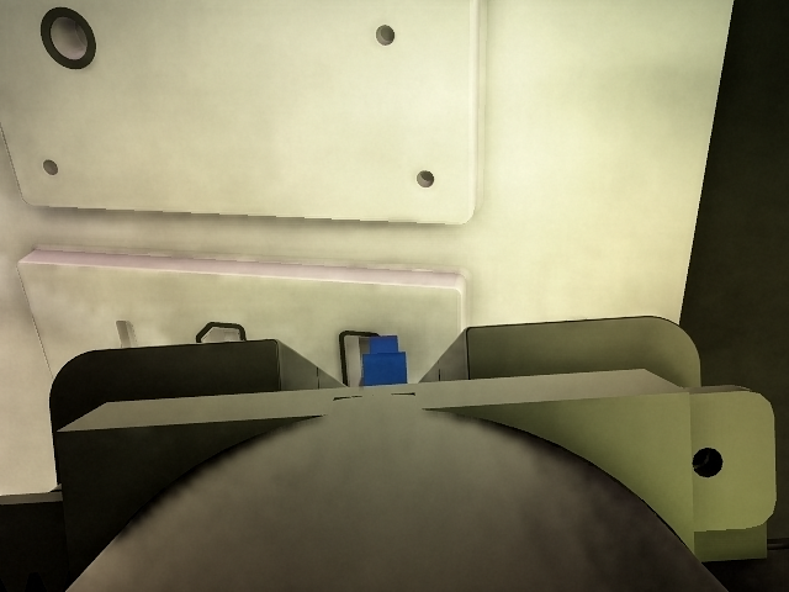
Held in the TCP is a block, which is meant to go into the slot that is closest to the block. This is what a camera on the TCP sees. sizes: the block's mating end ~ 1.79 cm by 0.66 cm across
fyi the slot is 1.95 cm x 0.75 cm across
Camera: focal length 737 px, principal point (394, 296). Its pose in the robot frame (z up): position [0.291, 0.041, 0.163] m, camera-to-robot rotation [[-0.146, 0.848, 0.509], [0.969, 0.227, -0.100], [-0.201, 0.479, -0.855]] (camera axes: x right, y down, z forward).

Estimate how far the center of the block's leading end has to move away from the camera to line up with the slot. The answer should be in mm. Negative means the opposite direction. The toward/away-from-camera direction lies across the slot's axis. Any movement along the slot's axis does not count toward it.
7
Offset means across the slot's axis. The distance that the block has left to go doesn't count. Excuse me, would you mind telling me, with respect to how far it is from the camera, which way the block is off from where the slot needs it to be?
Too near the camera
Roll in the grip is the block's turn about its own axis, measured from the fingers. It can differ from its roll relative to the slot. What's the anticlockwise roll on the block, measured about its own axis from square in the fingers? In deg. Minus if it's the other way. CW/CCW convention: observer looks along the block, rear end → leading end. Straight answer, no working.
-1
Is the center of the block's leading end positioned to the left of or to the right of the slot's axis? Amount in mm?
5 mm right
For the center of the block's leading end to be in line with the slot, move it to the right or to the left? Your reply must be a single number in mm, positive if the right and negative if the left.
-5
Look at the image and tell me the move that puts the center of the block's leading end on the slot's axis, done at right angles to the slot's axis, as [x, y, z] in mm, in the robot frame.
[6.1, -6.0, 0.0]
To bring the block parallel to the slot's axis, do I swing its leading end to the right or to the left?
right
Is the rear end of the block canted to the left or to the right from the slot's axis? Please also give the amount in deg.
13 deg right
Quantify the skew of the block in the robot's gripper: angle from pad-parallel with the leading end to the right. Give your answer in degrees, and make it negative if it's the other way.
0
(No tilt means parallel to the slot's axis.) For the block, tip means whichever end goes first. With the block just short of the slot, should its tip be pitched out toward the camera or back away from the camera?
Out toward the camera
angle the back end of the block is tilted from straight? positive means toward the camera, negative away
+5°
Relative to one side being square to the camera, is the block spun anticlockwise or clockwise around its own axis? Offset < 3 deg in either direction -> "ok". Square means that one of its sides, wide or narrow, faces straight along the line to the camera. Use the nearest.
ok
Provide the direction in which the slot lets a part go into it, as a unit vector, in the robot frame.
[0.00, 0.00, -1.00]
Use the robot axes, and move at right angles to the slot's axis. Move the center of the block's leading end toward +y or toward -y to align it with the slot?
-y
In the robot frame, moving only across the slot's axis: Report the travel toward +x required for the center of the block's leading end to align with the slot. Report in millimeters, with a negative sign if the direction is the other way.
6
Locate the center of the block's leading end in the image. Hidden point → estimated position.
(385, 367)
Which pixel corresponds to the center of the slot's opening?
(363, 370)
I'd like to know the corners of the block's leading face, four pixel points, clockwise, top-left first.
(369, 336), (397, 335), (400, 397), (373, 398)
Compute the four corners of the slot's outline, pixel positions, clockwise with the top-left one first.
(345, 336), (375, 338), (379, 403), (351, 401)
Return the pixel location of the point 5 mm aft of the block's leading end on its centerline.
(385, 379)
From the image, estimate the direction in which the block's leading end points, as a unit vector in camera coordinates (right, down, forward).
[-0.04, -0.47, 0.88]
